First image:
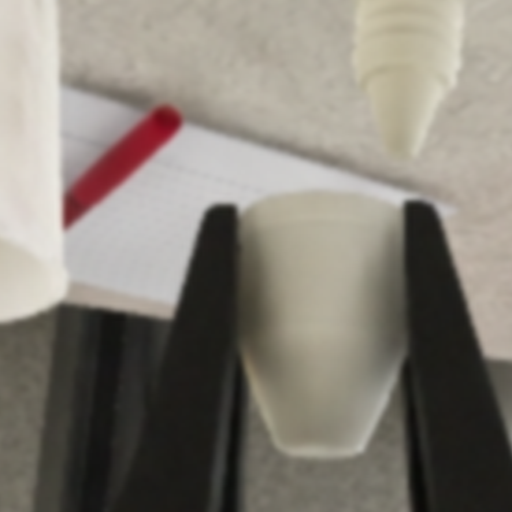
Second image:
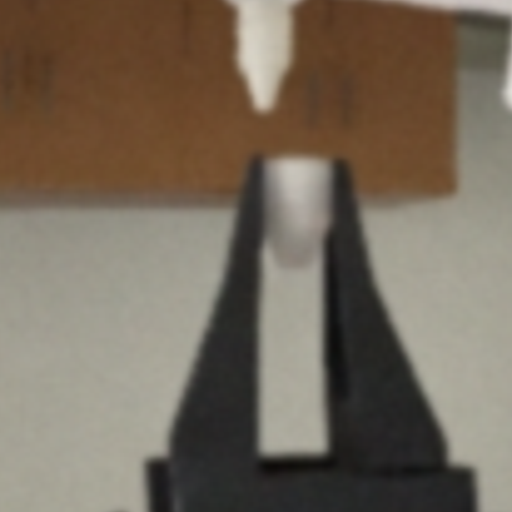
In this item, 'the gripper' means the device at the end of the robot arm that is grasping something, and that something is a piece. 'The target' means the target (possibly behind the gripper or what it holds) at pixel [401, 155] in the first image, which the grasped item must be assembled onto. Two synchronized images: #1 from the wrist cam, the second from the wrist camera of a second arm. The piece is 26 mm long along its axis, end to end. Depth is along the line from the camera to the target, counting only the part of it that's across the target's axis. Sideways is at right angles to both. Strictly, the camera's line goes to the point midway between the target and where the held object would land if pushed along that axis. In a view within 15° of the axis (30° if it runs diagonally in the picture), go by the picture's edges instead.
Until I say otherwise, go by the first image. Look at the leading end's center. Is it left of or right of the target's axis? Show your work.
Leading end at (325, 220), target at (401, 155)
Gap along the axis ≈ 11.9 mm
Pushed straight on, it lands at (329, 124)
Its miss has a component of 73.0 px left
Scale that way ≈ 8.44 px/mm
Offset = 73.0 / 8.44 = 8.6 mm
Answer: left
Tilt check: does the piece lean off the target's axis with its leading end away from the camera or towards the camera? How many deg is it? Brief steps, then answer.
Leading end at (325, 220)
20 mm back along its center line: (321, 398)
If it were straight, that would be at (317, 397)
The difference has a component of 0.5 px away from the camera
At about 2.0 px/mm, that's 0.5 / 2.0 = 0.2 mm
Its rear end leans asin(0.2 / 20) = 1° that way, so its leading end points towards the camera
Answer: 1 deg towards
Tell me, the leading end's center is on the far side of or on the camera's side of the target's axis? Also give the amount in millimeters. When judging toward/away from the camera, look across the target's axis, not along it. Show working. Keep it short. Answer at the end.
The first image: leading end at (325, 220), target at (401, 155)
The second image: leading end at (294, 163), target at (264, 109)
Let g be the gap along the axis, d the offset away from the first image's camera, and s the offset to the right in the first image
s ≈ -8.7 mm
In the first image it looks 7.4 mm out along the axis: 0.92 g + 0.4 d + 0.01 s = 7.4
In the second image it looks 13.3 mm out along the axis: 0.99 g - 0.17 d - 0.01 s = 13.3
Solving: g = 11.9 mm, d = -8.6 mm
Answer: 8.6 mm to the camera's side
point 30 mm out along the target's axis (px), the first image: (396, 399)
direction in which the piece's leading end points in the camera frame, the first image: [0.03, -0.94, 0.35]
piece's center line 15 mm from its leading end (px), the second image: (294, 224)
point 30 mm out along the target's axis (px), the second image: (265, 235)
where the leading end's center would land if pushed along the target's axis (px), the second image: (294, 115)
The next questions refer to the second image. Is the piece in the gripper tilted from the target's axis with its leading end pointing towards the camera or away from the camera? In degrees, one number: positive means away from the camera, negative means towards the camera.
1
